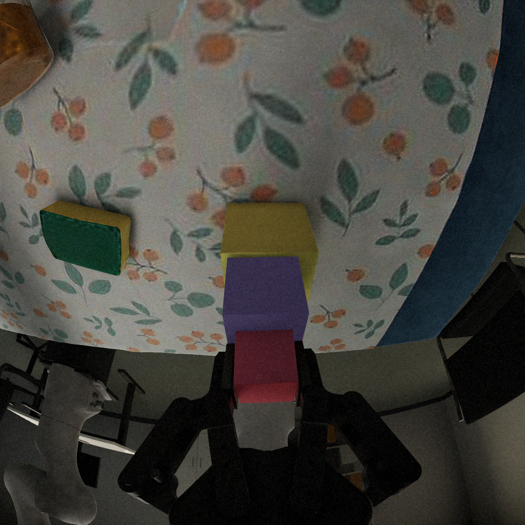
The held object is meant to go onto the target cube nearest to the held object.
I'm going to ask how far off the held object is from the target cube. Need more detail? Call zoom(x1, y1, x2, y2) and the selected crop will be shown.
zoom(200, 290, 340, 430)
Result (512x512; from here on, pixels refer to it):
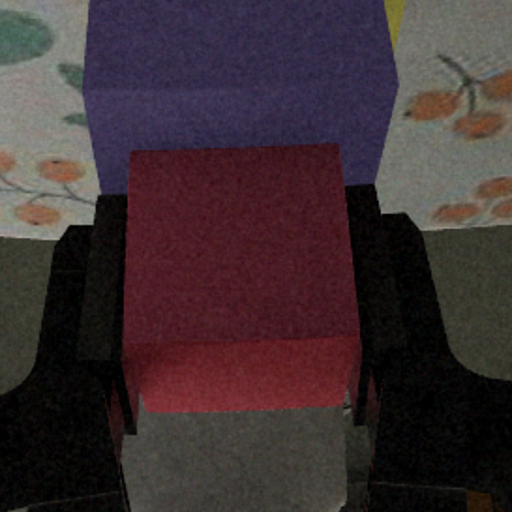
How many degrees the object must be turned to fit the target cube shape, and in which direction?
2° clockwise
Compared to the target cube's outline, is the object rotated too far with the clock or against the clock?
against
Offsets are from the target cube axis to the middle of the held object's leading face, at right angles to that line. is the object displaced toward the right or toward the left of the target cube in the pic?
toward the left
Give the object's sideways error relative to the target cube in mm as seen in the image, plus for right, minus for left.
-1 mm
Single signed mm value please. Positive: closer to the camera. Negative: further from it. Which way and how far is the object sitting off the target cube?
-4
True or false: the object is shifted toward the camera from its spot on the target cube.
False
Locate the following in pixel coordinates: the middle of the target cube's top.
(239, 173)
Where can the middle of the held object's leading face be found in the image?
(236, 198)
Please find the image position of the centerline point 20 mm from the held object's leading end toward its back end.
(240, 299)
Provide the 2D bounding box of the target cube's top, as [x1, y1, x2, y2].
[79, 83, 401, 240]
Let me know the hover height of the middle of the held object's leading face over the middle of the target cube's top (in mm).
3 mm
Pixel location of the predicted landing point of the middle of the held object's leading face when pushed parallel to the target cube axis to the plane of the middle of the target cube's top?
(236, 185)
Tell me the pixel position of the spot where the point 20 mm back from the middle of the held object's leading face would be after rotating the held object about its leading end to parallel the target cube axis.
(241, 299)
